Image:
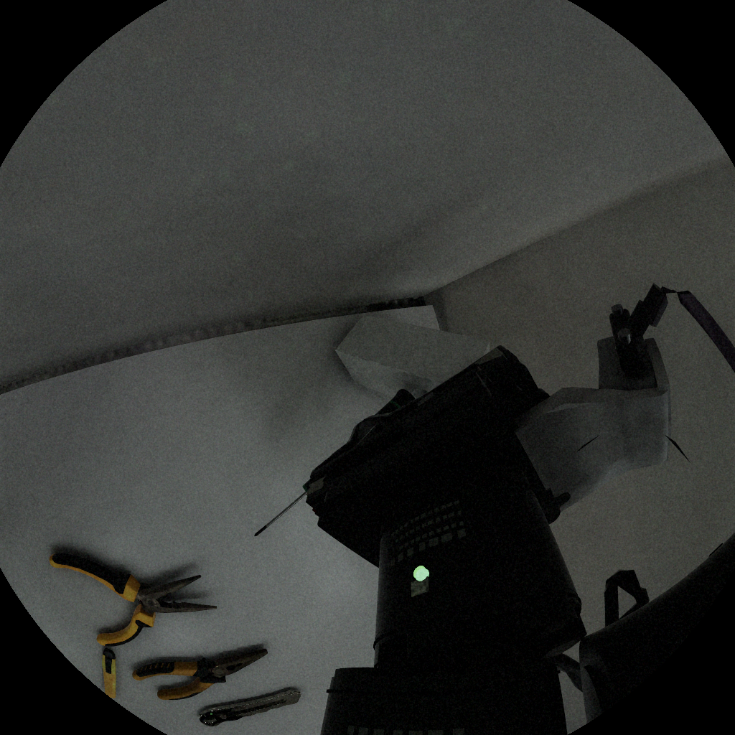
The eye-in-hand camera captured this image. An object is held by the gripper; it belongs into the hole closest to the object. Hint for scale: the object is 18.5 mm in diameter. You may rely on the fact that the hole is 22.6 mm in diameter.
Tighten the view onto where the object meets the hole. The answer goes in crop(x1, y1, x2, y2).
crop(350, 350, 450, 450)
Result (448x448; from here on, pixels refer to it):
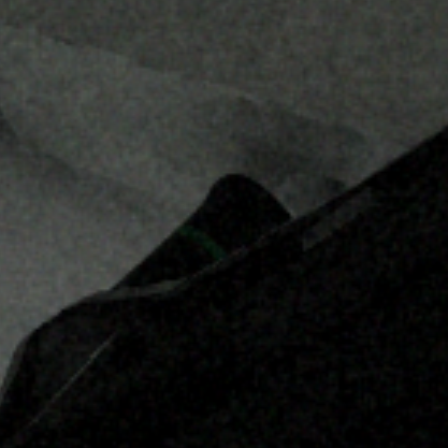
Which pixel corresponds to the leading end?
(267, 211)
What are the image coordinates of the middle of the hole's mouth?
(342, 216)
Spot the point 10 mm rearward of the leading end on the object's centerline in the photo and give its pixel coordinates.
(224, 252)
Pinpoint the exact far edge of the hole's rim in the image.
(327, 239)
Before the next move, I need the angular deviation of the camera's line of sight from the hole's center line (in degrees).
66 degrees
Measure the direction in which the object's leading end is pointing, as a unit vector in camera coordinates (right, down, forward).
[0.72, -0.62, 0.31]
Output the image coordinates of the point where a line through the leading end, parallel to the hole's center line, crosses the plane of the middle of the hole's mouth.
(283, 184)
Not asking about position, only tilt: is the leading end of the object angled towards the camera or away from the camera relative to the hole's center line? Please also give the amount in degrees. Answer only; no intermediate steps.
Towards, 1 degree
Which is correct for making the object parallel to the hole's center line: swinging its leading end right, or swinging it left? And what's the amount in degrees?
Left, 14 degrees
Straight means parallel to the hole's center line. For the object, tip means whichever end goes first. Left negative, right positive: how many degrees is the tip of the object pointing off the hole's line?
14°
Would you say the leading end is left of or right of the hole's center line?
Left
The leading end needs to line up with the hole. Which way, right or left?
Right
